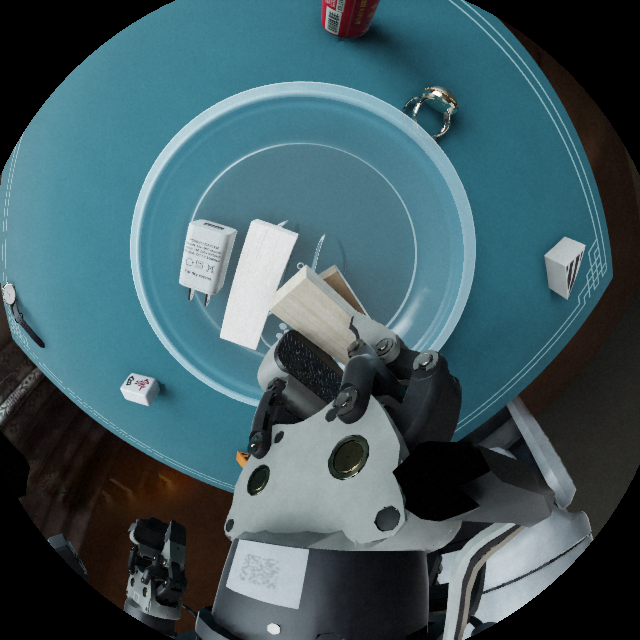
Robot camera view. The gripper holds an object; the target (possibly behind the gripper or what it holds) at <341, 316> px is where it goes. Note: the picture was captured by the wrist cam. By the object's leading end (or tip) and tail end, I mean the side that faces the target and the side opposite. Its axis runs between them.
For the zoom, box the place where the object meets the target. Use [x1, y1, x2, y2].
[250, 230, 420, 400]
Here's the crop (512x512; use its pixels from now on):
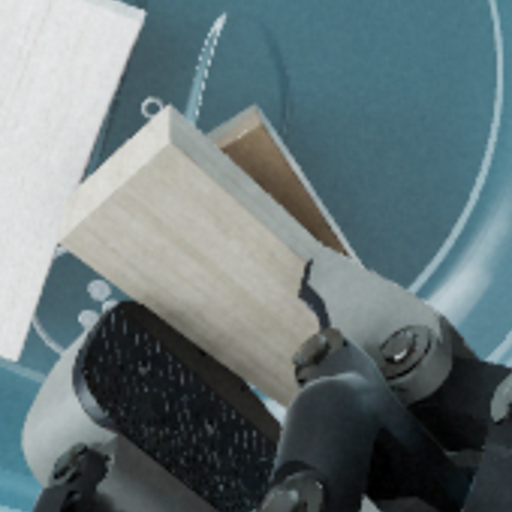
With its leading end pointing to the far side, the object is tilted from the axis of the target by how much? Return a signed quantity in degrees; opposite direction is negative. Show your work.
If it were straight, the object would be seen about 31° from end-on
It's seen about 40° from end-on
Its tail end leans 40 - 31 = 9° to the far side, so its leading end points to the near side
Answer: -9
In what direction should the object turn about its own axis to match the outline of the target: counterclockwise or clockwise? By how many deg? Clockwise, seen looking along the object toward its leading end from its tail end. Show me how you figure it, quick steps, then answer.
Across its leading end, its midline runs from (218, 318) to (321, 243)
Matched to the target, that would run from (211, 311) to (327, 250)
So it's rolled about 10° counterclockwise
Answer: clockwise, 10 degrees
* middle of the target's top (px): (277, 259)
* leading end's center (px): (268, 281)
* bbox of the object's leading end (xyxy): [64, 102, 429, 408]
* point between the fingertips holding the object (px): (281, 313)
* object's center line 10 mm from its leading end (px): (272, 312)
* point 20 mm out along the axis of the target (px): (286, 307)
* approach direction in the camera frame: [-0.02, -0.50, 0.87]
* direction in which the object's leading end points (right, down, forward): [-0.04, -0.62, 0.78]
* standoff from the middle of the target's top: 8.4 mm
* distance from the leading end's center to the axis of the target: 2.9 mm
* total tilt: 9 degrees
